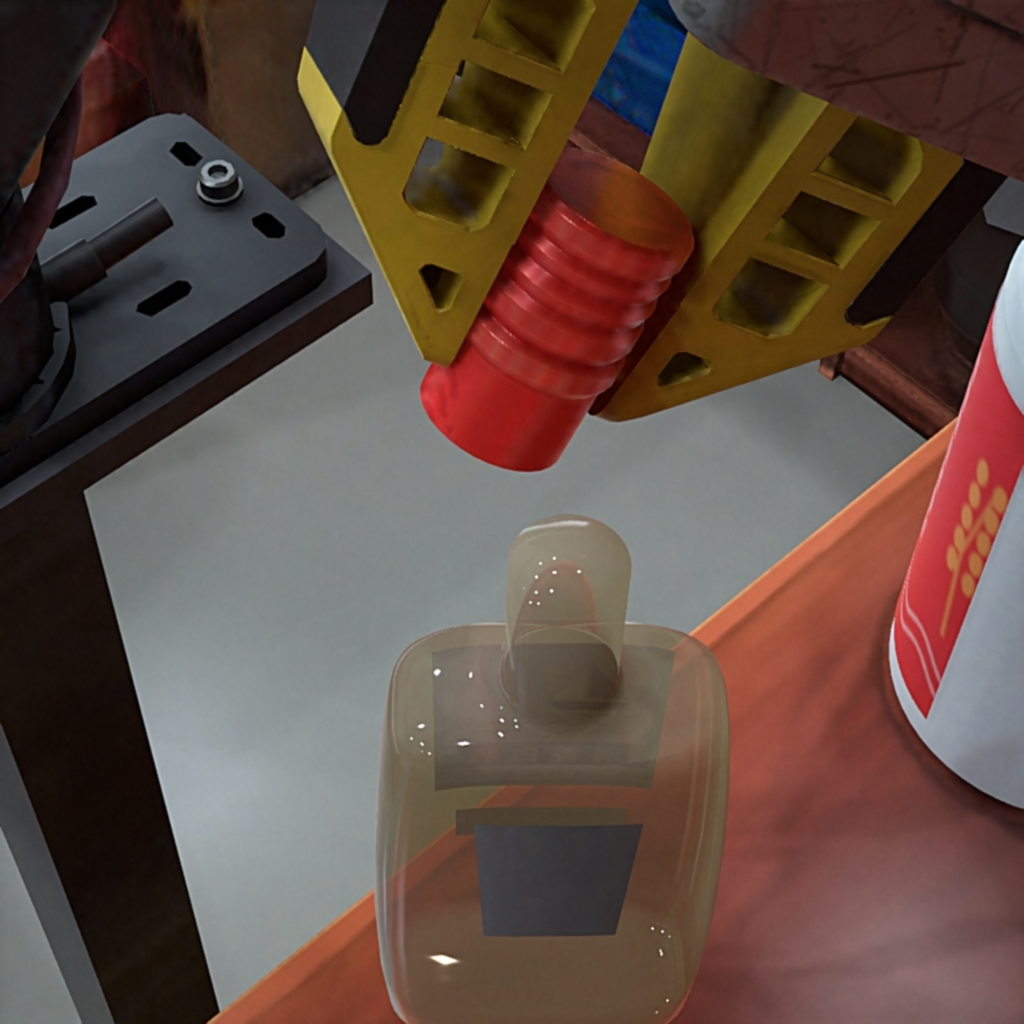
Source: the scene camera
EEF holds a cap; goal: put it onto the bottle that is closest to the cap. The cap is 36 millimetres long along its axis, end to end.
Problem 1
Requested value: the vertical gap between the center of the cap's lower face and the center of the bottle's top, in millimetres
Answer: 38 mm

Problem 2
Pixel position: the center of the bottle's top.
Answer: x=569, y=564

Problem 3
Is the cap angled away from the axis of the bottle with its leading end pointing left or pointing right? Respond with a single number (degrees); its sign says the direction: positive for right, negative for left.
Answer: -23.6

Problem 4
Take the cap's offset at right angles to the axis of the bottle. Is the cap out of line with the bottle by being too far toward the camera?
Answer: Yes

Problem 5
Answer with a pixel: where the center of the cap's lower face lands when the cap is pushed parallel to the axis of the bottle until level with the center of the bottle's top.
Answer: x=486, y=582

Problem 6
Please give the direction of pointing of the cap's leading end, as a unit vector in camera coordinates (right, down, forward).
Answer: [-0.43, 0.72, 0.54]

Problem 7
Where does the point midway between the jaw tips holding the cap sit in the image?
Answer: x=509, y=379

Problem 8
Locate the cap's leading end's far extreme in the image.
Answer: x=484, y=376

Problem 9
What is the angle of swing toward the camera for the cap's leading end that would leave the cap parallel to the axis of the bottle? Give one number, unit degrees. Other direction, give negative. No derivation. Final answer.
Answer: -17.7

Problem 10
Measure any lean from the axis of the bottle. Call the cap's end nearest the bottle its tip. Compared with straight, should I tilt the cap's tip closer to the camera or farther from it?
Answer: Farther from the camera.

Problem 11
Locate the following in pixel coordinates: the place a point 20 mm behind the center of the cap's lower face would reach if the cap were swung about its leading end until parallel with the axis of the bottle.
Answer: x=491, y=319
